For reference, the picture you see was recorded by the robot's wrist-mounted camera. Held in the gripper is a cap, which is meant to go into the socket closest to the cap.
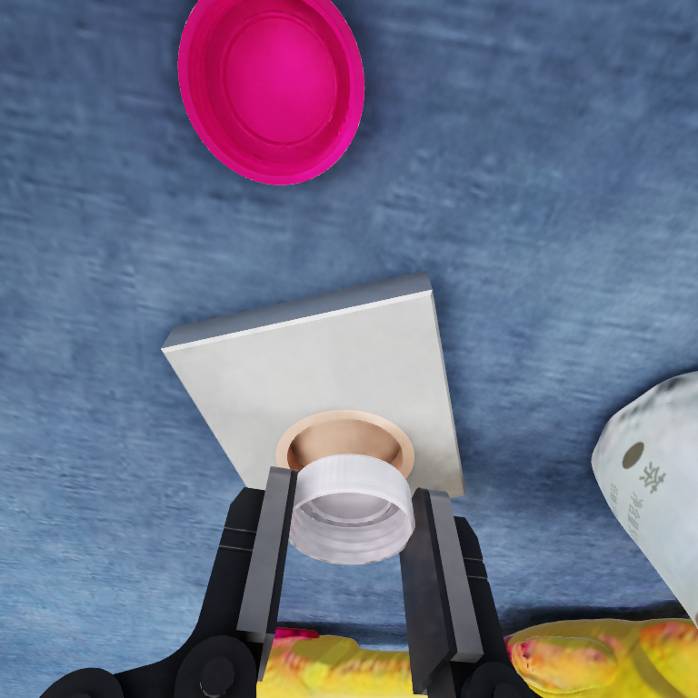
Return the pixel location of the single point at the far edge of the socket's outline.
(344, 496)

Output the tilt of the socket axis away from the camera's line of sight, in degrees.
50

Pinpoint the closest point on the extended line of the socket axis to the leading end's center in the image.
(344, 511)

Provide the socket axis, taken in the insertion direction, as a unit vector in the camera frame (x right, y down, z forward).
[0.01, -0.58, 0.81]

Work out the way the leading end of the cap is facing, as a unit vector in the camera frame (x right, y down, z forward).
[0.01, -0.59, 0.81]

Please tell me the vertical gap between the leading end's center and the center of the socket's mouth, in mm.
18.1

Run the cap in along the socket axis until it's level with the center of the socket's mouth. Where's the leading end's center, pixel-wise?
(350, 440)

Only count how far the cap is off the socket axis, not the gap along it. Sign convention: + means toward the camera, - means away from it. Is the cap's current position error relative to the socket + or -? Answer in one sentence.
The error is +.

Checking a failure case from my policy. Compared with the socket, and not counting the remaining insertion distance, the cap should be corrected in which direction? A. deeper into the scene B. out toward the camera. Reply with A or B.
A

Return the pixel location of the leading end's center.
(350, 491)

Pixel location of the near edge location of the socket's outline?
(345, 418)

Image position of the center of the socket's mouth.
(345, 460)

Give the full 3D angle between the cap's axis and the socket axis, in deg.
0
